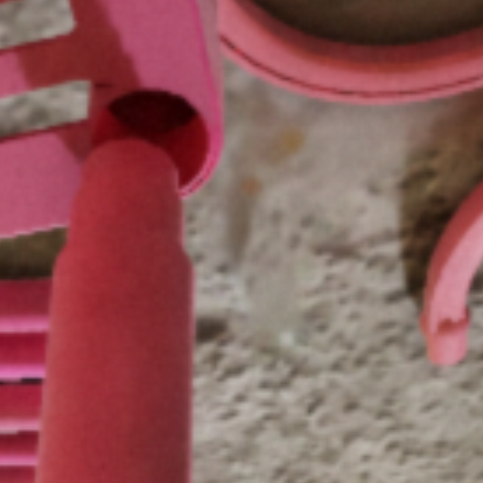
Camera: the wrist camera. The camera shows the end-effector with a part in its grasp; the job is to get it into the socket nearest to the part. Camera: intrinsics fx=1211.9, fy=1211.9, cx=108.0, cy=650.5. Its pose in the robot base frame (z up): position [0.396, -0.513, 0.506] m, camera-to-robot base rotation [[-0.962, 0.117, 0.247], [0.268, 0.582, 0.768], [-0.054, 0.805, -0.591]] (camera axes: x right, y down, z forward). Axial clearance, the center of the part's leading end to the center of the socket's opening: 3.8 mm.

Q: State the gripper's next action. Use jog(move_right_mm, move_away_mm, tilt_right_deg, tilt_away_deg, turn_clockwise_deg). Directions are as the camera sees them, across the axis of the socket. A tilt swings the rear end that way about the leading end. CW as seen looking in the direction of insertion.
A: jog(3.5, -4.9, -1, -9, 0)
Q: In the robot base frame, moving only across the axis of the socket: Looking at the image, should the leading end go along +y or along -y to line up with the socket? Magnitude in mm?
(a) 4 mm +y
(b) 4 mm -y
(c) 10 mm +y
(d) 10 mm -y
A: b
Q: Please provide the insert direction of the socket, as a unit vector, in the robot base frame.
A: [0.00, 0.00, -1.00]
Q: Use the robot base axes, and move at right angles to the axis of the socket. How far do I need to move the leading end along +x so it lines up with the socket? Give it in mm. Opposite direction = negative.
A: -5
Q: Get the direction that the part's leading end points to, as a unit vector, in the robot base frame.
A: [-0.03, -0.15, -0.99]
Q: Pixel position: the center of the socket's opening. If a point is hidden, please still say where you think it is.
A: (150, 144)
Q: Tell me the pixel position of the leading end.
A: (129, 179)
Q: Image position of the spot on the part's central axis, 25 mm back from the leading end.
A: (124, 280)
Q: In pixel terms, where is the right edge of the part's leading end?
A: (178, 182)
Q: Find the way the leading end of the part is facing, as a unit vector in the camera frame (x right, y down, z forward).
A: [0.04, -0.88, 0.47]
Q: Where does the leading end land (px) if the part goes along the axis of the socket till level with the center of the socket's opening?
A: (130, 167)
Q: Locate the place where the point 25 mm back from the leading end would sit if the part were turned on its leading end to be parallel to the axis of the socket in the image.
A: (122, 263)
